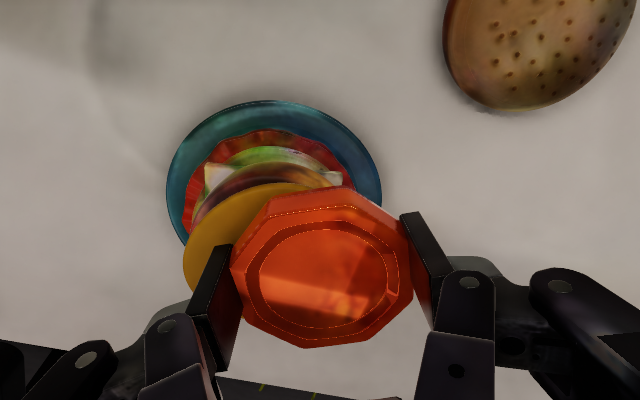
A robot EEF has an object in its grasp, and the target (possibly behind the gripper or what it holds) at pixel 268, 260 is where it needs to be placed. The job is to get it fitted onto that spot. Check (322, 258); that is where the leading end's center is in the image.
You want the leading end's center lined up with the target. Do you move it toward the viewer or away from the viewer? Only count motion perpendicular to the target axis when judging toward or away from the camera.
away
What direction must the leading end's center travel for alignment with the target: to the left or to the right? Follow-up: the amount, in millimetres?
left, 20.5 mm
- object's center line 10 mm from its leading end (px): (323, 276)
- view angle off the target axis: 38.9 degrees
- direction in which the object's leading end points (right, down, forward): [-0.03, -0.48, 0.88]
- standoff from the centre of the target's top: 0.6 mm
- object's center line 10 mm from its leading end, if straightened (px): (323, 276)
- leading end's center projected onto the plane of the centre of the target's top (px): (322, 258)
